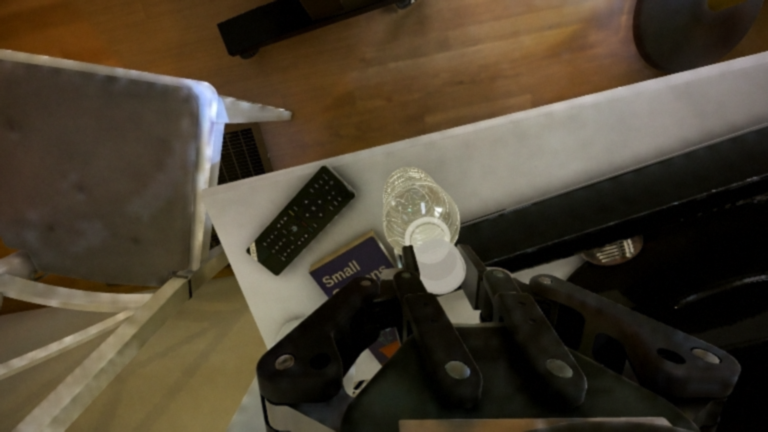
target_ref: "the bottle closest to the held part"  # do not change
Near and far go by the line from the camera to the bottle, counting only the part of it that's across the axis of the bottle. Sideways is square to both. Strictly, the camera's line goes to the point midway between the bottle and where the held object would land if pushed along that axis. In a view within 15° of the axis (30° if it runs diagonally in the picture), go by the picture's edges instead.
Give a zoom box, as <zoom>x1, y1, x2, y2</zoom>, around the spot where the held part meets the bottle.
<zoom>390, 190, 490, 290</zoom>
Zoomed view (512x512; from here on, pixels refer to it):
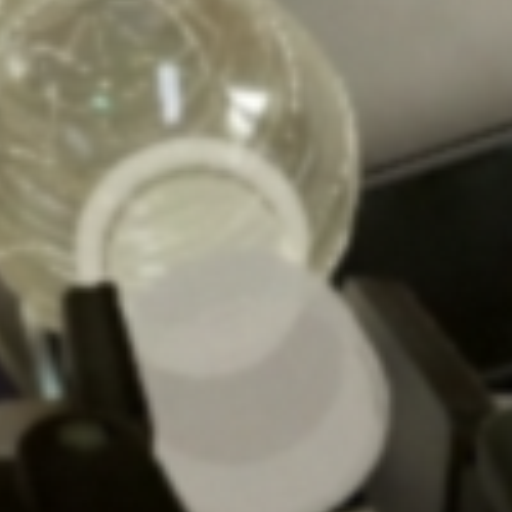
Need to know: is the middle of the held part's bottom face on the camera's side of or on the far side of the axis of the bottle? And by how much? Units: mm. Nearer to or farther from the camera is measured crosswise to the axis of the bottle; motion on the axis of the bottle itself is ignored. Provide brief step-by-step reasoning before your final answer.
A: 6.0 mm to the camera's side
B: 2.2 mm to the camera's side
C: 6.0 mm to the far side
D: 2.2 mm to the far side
Leading end at [235, 366], bottle at [208, 292]
Gap along the axis ≈ 16.7 mm
Pushed straight on, it lands at [212, 308]
Its miss has a component of 15.9 px away from the camera
Scale that way ≈ 7.21 px/mm
Offset = 15.9 / 7.21 = 2.2 mm
Answer: D
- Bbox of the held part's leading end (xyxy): [110, 249, 360, 478]
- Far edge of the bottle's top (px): [240, 371]
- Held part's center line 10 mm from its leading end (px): [251, 406]
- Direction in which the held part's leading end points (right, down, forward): [0.00, -0.28, 0.96]
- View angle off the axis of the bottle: 25 degrees
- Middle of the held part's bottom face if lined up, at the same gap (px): [231, 349]
